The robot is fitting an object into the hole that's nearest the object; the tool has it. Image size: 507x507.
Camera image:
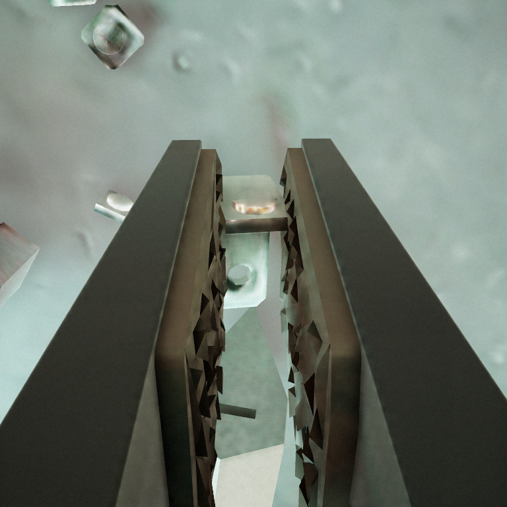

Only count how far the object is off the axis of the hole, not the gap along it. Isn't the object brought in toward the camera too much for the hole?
Yes

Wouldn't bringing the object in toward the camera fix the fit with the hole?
No

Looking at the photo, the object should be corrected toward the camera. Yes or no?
No

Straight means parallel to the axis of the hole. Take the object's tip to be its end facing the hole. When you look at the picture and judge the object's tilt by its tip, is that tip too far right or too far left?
The tip is too far right.

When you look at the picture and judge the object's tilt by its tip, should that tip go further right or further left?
The tip should go further left.

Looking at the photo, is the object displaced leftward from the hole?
Yes

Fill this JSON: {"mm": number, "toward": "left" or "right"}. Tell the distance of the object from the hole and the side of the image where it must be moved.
{"mm": 1.4, "toward": "right"}

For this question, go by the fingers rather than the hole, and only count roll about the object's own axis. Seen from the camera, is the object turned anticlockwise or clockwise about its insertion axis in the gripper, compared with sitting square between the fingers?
Anticlockwise

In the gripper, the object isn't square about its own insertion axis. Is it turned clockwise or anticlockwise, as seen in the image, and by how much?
anticlockwise, 10°

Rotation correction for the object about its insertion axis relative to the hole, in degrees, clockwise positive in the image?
+18

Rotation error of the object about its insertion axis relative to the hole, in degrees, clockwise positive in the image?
-18

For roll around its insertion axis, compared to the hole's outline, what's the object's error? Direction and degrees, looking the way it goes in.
Counterclockwise 18°
